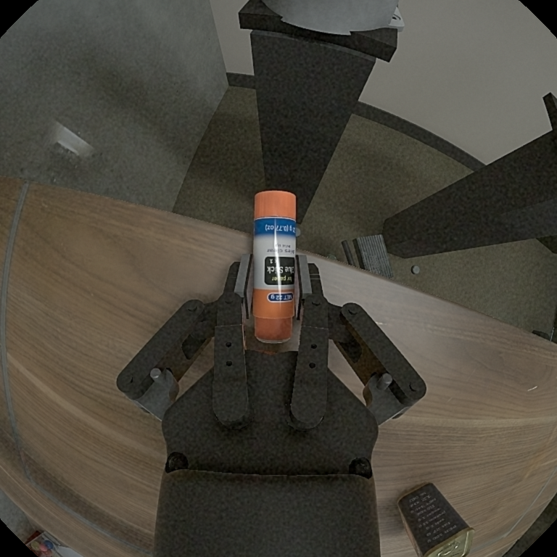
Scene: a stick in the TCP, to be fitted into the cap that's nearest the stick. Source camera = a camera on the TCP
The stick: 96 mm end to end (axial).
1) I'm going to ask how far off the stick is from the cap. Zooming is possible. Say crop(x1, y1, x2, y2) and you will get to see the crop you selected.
crop(190, 190, 370, 370)
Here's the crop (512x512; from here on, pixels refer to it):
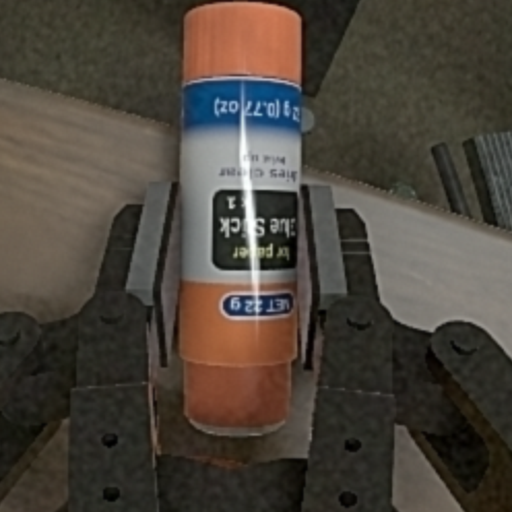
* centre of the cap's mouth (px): (227, 475)
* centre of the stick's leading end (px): (237, 423)
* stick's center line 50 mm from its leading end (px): (239, 211)
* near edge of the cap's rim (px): (223, 491)
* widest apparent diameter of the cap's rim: 104 px
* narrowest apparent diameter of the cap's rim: 31 px
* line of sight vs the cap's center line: 73°
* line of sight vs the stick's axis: 73°
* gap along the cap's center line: 13.4 mm
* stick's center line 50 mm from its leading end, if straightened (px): (282, 216)
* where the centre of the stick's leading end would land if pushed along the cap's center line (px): (225, 475)
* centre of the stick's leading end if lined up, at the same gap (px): (238, 423)
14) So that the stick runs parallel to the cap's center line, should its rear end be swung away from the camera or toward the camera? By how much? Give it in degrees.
away, 4°
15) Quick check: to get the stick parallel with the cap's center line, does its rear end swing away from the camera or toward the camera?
away
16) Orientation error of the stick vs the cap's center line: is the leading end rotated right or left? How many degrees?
right, 11°
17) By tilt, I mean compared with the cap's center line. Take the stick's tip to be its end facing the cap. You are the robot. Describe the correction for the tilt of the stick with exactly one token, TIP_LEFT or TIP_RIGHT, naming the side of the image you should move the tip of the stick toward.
TIP_LEFT
